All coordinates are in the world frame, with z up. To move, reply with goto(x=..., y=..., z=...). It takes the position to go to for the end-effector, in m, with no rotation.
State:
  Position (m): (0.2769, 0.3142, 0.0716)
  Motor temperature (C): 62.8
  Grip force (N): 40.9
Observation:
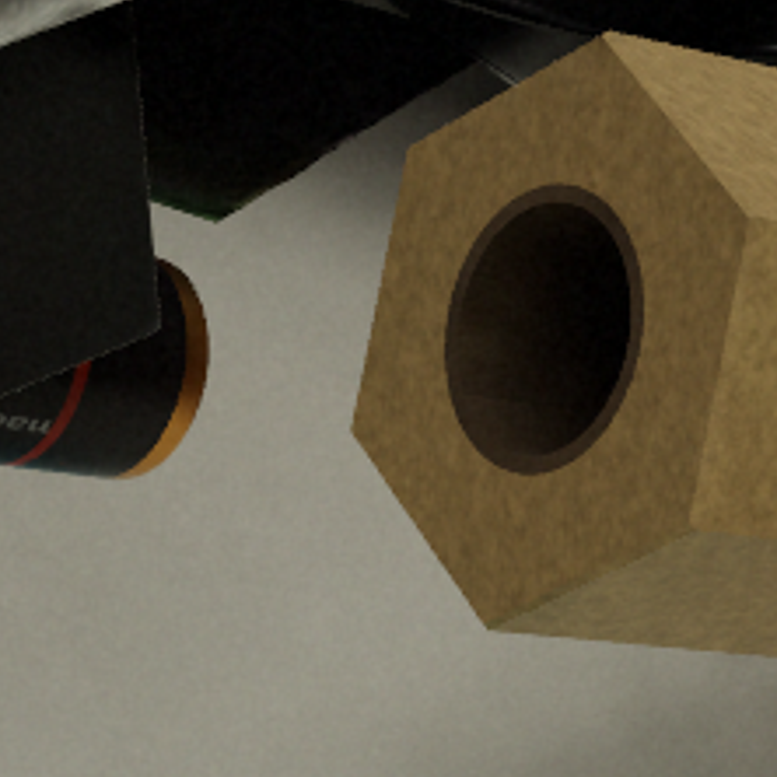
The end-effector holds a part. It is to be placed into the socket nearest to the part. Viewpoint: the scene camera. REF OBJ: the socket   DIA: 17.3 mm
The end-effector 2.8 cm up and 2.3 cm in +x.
goto(x=0.2999, y=0.3142, z=0.0996)
